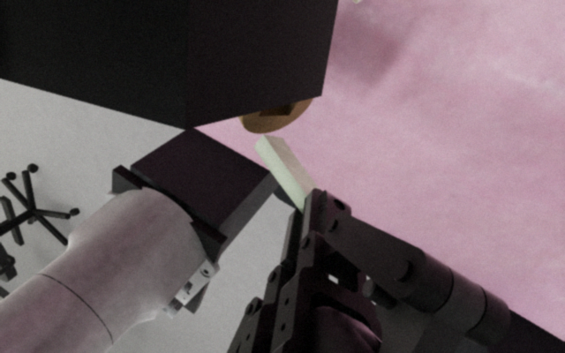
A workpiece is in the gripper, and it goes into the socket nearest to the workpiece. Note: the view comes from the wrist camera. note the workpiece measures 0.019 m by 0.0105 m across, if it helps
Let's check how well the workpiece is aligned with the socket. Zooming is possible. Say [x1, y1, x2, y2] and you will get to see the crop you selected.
[150, 90, 310, 250]
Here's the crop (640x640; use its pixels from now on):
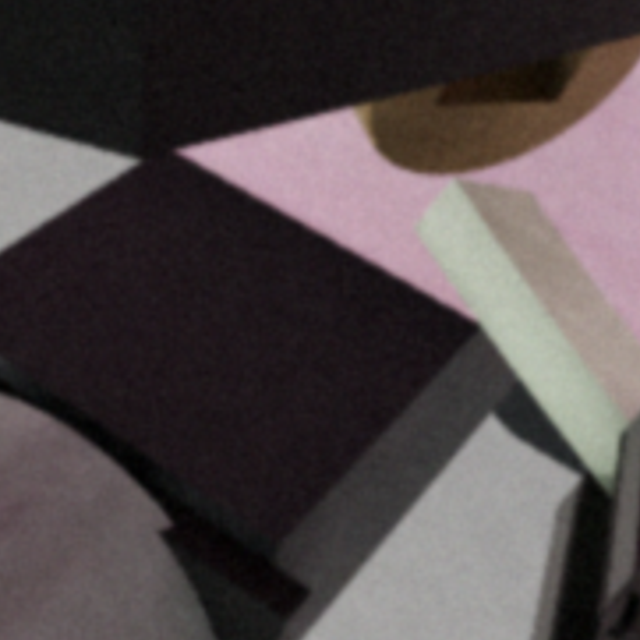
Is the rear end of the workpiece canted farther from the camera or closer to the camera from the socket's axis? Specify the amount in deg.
0 degrees
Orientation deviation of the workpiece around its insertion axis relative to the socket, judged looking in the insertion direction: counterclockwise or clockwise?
clockwise
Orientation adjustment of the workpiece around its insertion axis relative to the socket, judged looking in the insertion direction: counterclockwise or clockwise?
counterclockwise
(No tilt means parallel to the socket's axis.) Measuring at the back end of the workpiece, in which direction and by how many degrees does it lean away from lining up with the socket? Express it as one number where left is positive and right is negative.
-7°
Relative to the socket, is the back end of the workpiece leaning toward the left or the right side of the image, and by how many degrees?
Toward the right side, 7 degrees
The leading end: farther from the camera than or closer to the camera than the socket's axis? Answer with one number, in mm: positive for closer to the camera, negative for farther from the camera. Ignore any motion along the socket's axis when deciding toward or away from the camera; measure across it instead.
-0.6
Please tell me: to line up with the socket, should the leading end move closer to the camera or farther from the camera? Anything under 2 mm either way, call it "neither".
neither
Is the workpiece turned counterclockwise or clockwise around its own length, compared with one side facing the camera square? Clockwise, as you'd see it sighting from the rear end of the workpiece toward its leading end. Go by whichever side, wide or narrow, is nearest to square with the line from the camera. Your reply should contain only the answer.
counterclockwise
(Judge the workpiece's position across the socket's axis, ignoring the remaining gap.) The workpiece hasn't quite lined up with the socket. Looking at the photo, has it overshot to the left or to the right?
It has overshot to the left.
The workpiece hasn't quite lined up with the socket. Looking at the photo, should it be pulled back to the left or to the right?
It should be pulled back to the right.
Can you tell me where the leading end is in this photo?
(473, 209)
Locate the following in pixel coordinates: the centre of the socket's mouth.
(520, 66)
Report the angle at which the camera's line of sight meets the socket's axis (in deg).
58
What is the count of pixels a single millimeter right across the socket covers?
6.8
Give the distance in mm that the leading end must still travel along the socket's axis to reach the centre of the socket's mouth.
15.7 mm
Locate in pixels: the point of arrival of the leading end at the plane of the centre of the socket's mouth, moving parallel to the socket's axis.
(425, 128)
